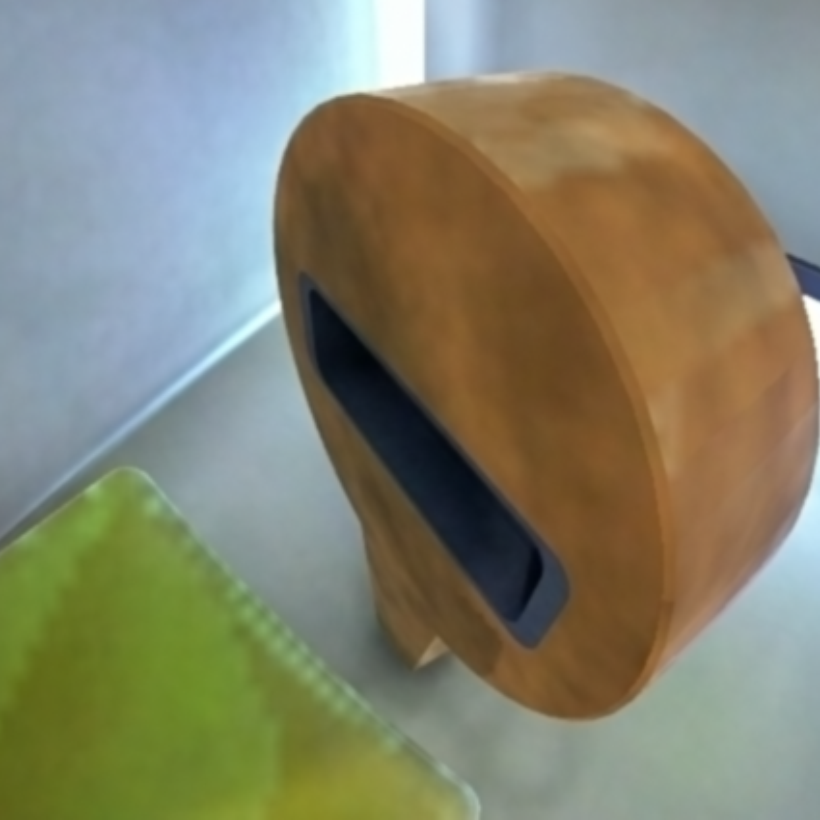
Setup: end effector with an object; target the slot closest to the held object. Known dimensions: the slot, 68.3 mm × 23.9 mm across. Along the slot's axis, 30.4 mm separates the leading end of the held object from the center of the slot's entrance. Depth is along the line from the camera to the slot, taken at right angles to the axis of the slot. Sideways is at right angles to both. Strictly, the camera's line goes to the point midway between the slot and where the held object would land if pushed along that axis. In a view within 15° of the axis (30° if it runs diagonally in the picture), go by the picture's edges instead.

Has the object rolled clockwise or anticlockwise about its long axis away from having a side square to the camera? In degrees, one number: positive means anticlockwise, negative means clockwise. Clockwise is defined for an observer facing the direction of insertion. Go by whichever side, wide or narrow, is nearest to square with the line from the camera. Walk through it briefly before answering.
Across its leading end, its midline runs from (156, 492) to (479, 801)
Square to the camera, that would run from (138, 459) to (457, 794)
So it's rolled about 20° anticlockwise
Final answer: +20
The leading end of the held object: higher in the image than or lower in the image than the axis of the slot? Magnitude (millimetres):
lower, 19.2 mm
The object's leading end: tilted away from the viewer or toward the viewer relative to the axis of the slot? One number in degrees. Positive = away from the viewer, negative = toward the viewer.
+6
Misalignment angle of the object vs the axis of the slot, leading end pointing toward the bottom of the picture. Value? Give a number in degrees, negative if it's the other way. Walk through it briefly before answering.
Leading end at (288, 635)
30 mm back along its center line: (117, 772)
If it were straight, that would be at (85, 714)
The difference has a component of 61.6 px toward the bottom of the picture
At about 7.46 px/mm, that's 61.6 / 7.46 = 8.3 mm
Its back end leans asin(8.3 / 30) = 16° that way, so its leading end points toward the top of the picture
Final answer: -16
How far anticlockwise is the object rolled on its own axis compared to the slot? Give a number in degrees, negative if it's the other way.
-1
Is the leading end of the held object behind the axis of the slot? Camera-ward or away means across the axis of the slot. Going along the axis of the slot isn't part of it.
no
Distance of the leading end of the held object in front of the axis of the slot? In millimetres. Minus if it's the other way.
+10.6
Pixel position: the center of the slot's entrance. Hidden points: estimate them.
(400, 439)
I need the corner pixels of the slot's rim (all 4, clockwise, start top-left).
(307, 280), (550, 559), (512, 631), (317, 371)
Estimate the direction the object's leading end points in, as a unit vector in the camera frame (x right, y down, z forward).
[0.70, -0.52, 0.48]
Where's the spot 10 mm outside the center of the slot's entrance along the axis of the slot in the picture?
(347, 463)
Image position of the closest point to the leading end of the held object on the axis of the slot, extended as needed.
(229, 514)
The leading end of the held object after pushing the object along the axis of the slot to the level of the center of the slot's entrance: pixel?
(479, 537)
